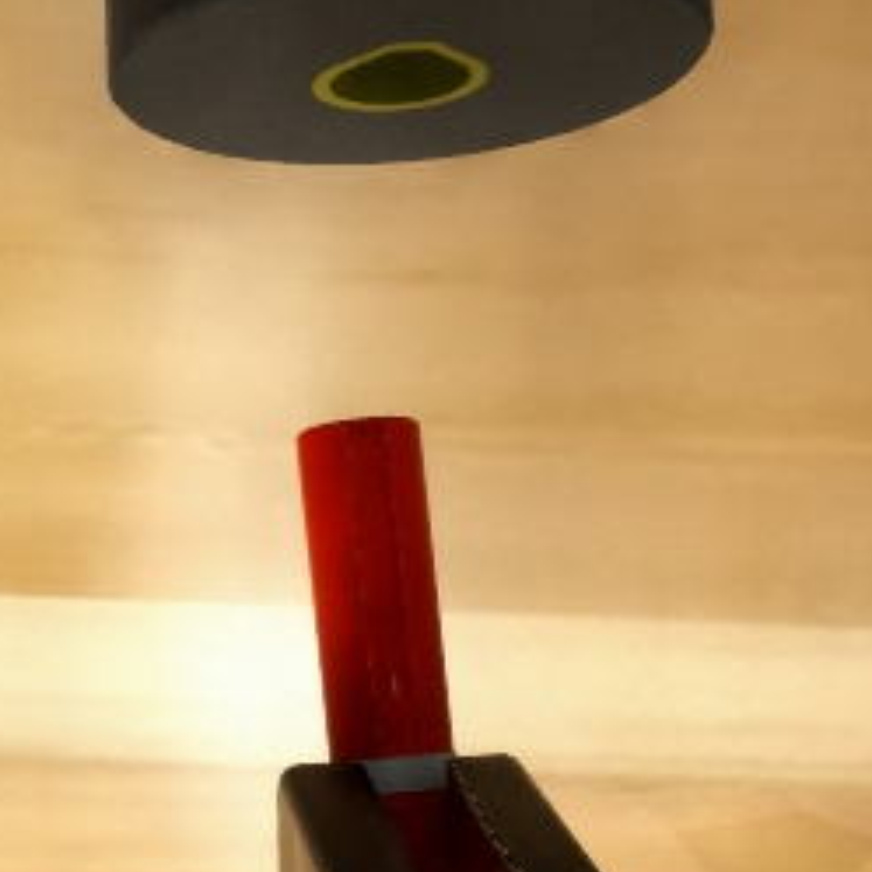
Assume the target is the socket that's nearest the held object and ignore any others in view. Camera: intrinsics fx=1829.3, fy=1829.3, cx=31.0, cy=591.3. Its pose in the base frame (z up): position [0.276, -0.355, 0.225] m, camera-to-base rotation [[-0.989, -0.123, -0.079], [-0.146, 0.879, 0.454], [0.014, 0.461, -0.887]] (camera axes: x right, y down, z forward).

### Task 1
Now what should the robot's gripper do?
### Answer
Tilt the held object's back end 4° to the left, pivoting on its leading end. Move the held object 4.9 mm to the right. Then guide it straight in.
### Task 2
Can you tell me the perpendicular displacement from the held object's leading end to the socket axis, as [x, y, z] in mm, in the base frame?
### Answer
[-4.6, -1.4, 1.1]
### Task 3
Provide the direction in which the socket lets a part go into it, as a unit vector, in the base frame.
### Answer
[0.14, -0.84, -0.52]
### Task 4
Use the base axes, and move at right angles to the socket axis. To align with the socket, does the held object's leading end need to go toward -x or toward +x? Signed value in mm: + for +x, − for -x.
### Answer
-4.6
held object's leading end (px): (357, 426)
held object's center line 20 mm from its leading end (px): (380, 643)
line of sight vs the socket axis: 71°
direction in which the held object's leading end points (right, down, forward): [-0.09, -0.99, 0.09]
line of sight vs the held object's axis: 81°
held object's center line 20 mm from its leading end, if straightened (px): (364, 644)
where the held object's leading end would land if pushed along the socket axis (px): (347, 83)
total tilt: 4°
